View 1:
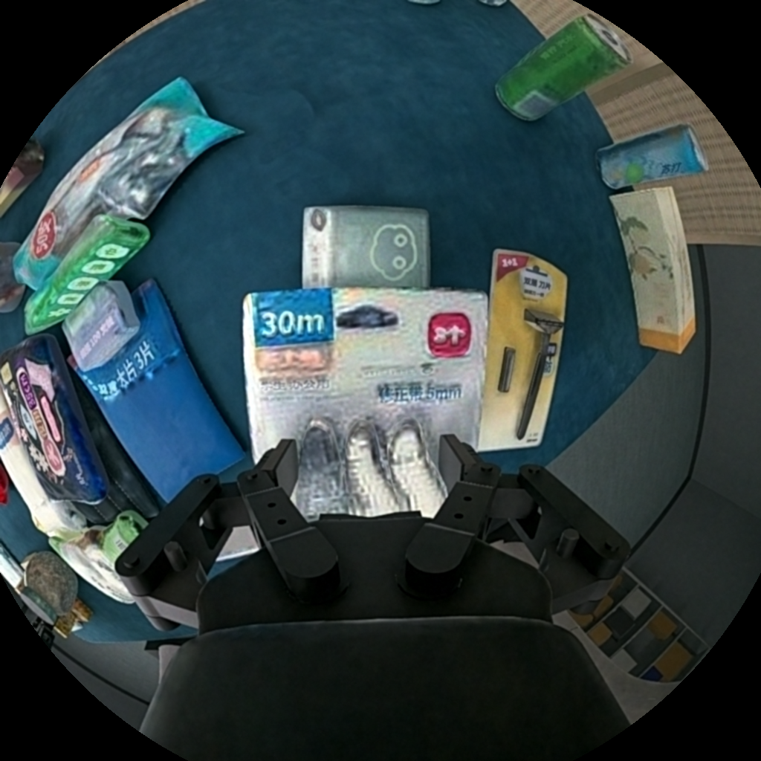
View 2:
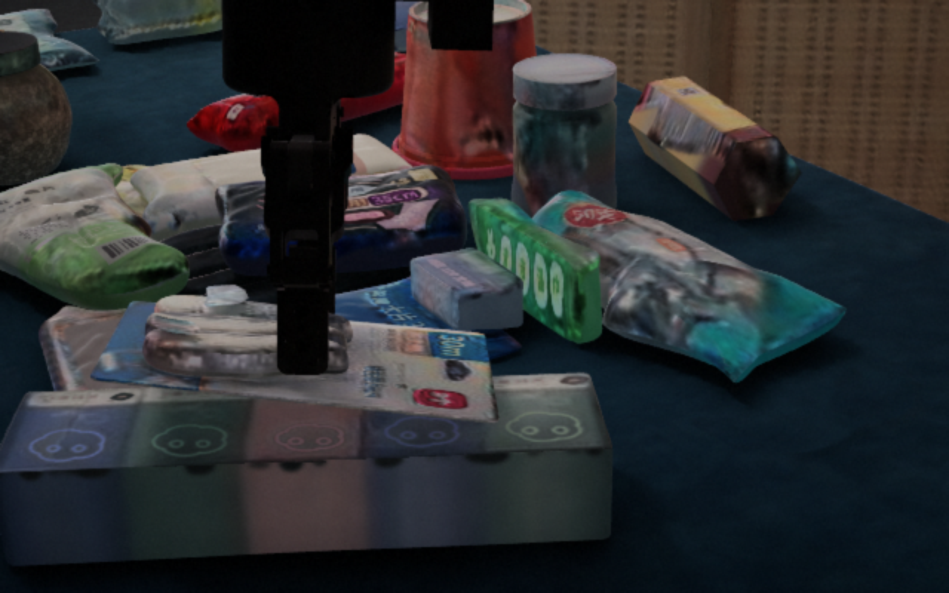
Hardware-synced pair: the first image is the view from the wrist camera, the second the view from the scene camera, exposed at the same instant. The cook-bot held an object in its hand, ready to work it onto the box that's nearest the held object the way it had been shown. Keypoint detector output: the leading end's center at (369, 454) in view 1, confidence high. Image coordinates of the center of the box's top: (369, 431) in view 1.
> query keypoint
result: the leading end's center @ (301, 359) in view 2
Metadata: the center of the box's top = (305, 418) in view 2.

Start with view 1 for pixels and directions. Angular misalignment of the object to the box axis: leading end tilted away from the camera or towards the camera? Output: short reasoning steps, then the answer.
Leading end at (369, 454)
20 mm back along its center line: (370, 469)
If it were straight, that would be at (377, 473)
The difference has a component of 6.4 px towards the camera
At about 1.73 px/mm, that's 6.4 / 1.73 = 3.7 mm
Its back end leans asin(3.7 / 20) = 11° that way, so its leading end points away from the camera
=> Away
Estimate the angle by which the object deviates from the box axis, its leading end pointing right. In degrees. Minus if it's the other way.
+6
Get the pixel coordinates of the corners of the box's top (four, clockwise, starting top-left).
(300, 203), (430, 210), (414, 565), (328, 578)
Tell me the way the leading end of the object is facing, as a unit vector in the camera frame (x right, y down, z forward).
[-0.06, -0.11, 0.99]
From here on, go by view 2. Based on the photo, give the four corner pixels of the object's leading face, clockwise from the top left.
(131, 302), (485, 335), (499, 423), (81, 386)
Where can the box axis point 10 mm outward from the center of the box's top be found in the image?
(304, 399)
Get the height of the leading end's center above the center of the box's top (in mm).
28.3 mm
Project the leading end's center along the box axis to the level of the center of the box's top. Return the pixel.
(305, 413)
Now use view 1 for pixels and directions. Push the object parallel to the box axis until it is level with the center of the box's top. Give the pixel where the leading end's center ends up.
(360, 433)
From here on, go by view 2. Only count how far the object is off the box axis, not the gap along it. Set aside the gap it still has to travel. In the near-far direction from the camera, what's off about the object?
It's too far from the camera.
